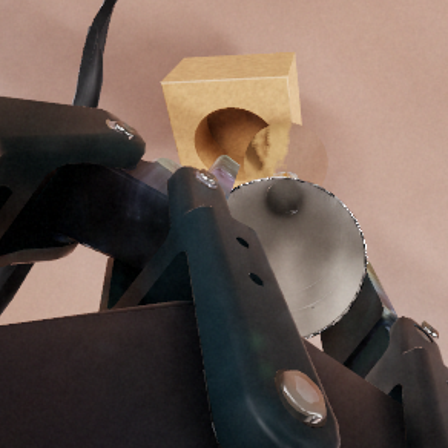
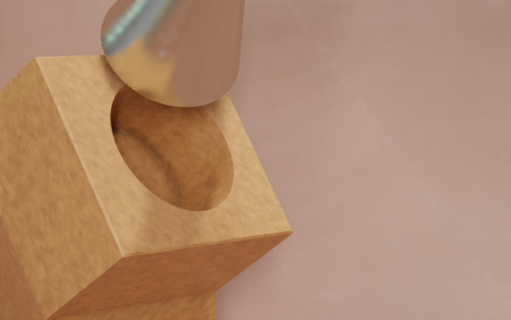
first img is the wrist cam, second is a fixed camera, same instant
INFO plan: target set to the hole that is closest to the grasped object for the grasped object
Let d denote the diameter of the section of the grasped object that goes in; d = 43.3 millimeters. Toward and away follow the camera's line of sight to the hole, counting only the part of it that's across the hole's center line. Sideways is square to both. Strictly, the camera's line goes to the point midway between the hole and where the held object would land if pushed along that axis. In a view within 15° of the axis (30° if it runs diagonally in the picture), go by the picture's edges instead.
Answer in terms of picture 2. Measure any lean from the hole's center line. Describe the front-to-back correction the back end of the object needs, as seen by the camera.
Leaning away from the camera

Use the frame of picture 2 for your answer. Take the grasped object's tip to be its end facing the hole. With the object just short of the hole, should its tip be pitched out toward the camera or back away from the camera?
Out toward the camera

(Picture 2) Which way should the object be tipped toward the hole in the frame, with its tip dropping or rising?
rising

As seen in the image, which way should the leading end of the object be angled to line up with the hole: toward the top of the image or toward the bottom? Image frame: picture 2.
top

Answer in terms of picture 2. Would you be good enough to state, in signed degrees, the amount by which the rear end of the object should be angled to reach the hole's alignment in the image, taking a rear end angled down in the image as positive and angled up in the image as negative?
+14°

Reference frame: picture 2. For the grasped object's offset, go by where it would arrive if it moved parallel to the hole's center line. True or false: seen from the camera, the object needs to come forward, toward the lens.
True

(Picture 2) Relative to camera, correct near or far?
Near

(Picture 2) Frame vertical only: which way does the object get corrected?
Toward the bottom

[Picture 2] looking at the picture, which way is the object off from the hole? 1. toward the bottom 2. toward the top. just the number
2
